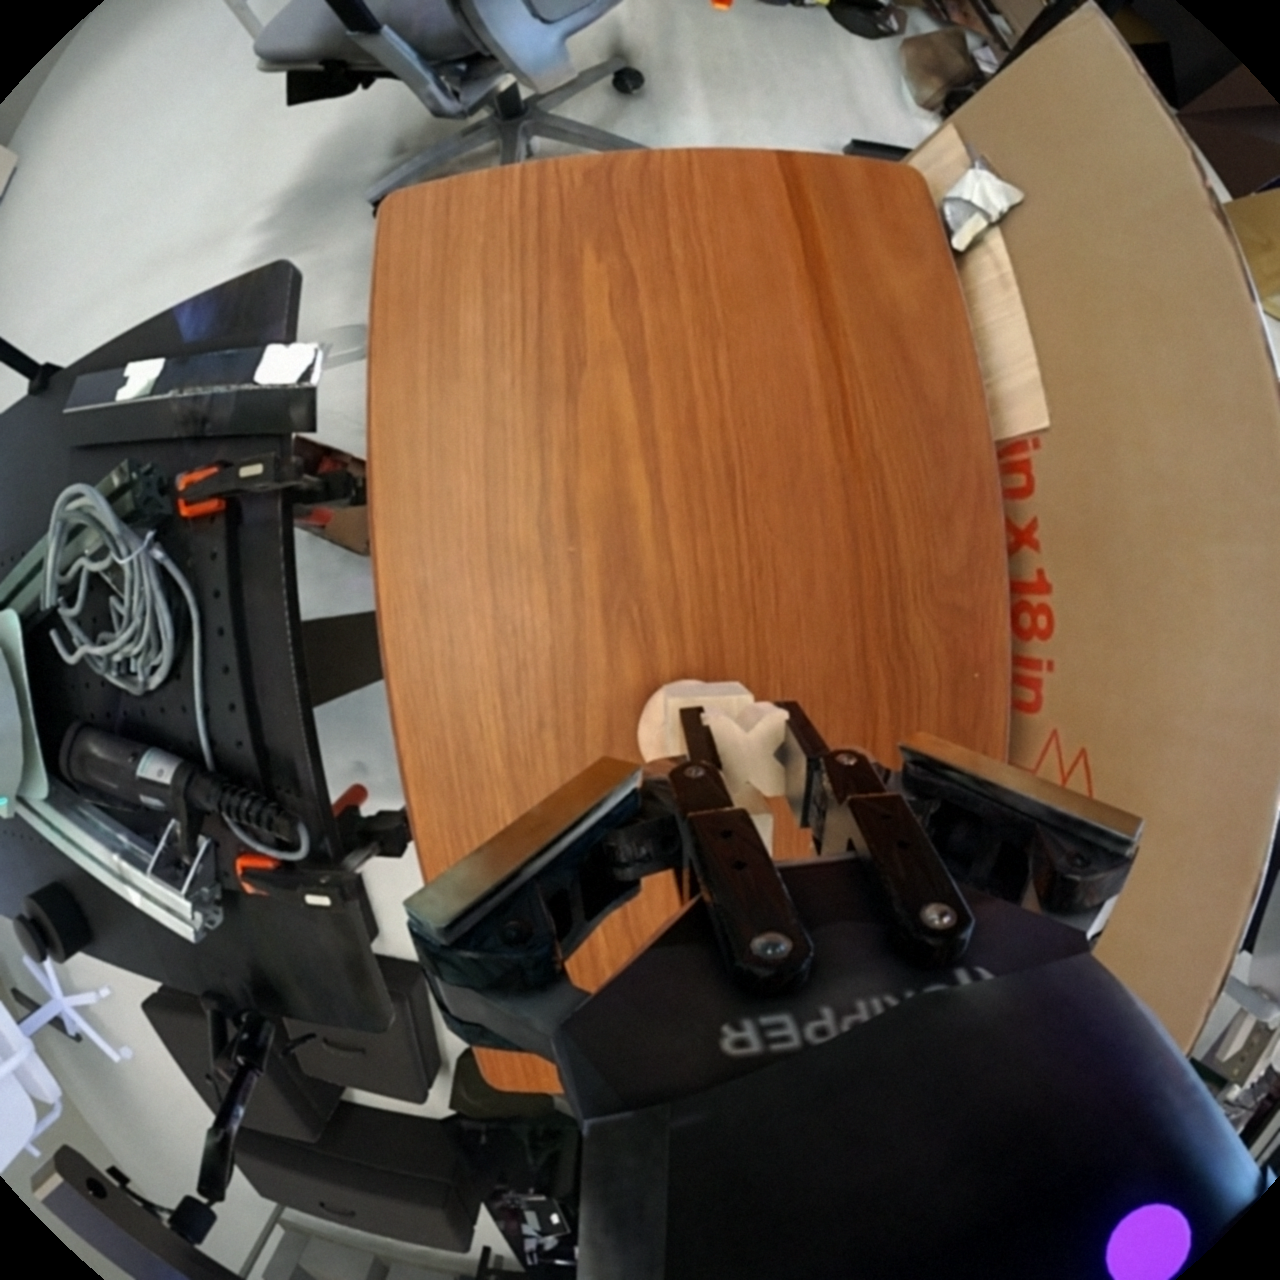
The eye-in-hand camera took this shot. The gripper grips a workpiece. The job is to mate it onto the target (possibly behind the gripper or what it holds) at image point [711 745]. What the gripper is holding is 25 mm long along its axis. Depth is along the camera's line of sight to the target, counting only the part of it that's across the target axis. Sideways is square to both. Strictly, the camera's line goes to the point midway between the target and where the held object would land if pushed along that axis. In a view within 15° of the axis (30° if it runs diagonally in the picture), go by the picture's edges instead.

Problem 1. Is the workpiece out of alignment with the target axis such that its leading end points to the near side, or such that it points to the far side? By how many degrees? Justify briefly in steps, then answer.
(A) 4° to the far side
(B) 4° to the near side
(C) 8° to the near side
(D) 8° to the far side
If it were straight, the workpiece would be seen about 18° from end-on
It's seen about 14° from end-on
Its tail end leans 18 - 14 = 4° to the near side, so its leading end points to the far side
=> A

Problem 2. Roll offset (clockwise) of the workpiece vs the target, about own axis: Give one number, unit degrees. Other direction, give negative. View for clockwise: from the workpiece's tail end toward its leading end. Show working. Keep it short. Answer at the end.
Across its leading end, its midline runs from (694, 744) to (769, 738)
Matched to the target, that would run from (694, 743) to (769, 739)
So it's rolled about 0°
=> 0

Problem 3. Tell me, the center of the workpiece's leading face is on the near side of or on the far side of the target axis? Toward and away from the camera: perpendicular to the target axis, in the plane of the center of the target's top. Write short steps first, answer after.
Leading end at (732, 741), target at (711, 745)
Gap along the axis ≈ 14.6 mm
Pushed straight on, it lands at (726, 730)
Its miss has a component of 7.6 px to the near side
Scale that way ≈ 2.8 px/mm
Offset = 7.6 / 2.8 = 2.7 mm
=> near side

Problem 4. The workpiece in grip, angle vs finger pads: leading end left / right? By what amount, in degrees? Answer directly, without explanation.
0°

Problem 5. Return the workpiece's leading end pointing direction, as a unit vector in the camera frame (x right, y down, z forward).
[-0.01, 0.00, 1.00]
